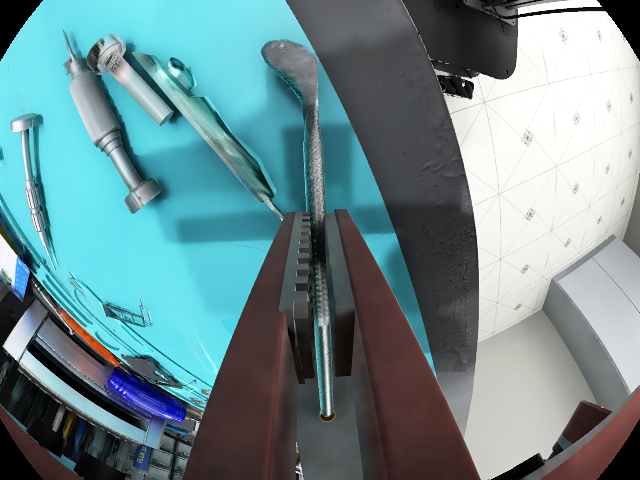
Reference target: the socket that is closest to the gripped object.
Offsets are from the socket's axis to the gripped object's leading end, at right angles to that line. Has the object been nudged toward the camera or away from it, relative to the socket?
Away from it
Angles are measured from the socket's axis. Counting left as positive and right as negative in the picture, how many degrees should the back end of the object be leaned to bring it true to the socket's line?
-2°
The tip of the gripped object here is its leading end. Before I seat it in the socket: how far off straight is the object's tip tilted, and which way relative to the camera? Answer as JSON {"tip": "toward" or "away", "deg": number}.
{"tip": "toward", "deg": 21}
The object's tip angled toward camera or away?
toward
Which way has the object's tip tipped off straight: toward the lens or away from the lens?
Toward the lens, by 21°.
